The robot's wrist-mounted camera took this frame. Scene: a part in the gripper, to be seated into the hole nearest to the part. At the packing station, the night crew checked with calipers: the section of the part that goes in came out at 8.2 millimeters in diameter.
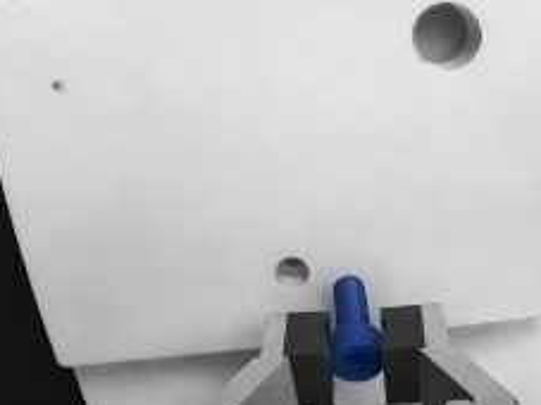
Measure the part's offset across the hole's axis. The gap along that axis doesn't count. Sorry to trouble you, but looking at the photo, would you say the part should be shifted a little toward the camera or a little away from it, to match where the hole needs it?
toward
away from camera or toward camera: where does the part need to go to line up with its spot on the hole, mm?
toward camera, 2.3 mm
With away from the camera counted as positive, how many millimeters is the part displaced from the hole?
2.3 mm
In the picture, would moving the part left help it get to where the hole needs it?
Yes
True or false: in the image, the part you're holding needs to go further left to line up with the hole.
True
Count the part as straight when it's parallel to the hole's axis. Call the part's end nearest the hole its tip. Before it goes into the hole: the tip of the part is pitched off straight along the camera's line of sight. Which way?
Toward the lens
